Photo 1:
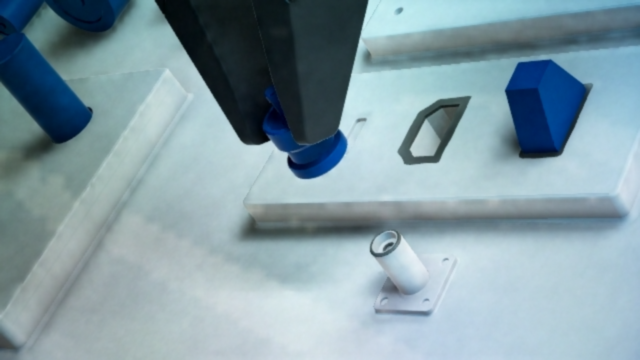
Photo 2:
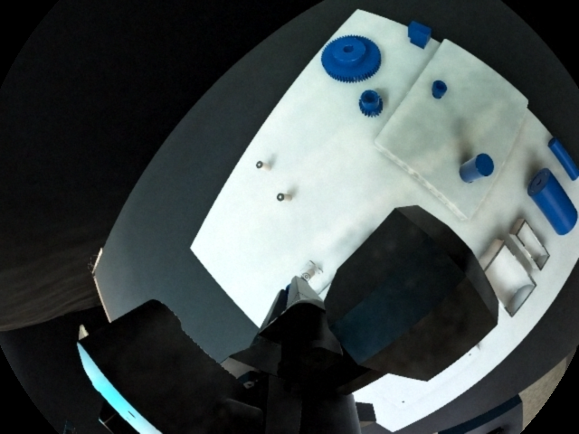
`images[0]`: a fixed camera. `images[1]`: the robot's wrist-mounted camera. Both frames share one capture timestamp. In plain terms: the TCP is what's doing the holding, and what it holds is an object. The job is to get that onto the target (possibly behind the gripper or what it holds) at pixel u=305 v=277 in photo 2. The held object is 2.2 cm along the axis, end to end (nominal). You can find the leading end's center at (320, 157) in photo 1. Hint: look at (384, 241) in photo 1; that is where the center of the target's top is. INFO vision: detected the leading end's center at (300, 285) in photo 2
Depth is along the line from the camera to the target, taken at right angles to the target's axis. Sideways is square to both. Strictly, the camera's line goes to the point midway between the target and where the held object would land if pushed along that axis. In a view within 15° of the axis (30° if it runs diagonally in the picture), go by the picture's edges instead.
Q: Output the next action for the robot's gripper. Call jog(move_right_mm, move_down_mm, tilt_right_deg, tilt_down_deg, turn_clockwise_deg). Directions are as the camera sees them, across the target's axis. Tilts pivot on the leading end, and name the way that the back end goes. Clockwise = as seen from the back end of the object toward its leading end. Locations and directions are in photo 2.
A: jog(-5.2, 1.2, 0, 0, 0)
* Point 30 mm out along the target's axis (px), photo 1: (320, 156)
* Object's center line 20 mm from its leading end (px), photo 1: (275, 95)
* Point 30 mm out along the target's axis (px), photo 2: (292, 287)
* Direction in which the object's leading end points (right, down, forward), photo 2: [0.40, -0.03, 0.92]
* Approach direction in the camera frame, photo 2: [0.41, -0.03, 0.91]
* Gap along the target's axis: 26.2 mm
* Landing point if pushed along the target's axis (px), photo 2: (311, 276)
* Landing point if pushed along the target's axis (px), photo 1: (375, 231)
